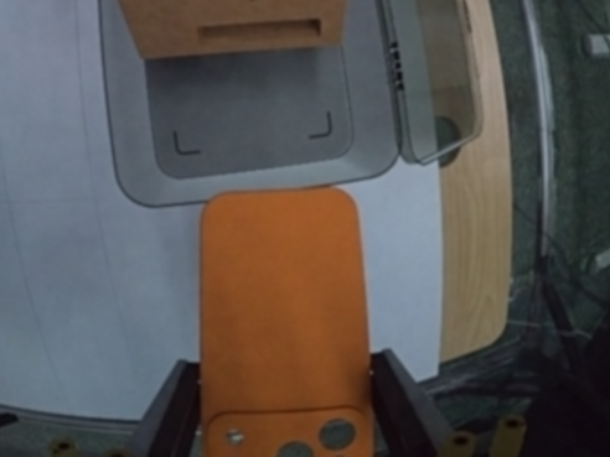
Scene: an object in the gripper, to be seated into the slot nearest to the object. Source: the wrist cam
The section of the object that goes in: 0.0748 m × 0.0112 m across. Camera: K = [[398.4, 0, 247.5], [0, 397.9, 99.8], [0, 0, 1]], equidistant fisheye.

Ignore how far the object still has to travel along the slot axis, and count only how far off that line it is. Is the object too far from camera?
Yes
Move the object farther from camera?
No
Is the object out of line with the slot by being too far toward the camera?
No
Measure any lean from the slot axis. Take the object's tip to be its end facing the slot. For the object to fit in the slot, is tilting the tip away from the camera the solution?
Yes
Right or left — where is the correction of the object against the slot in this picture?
Left
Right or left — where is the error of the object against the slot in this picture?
Right
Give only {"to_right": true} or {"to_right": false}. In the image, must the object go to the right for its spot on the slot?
{"to_right": false}
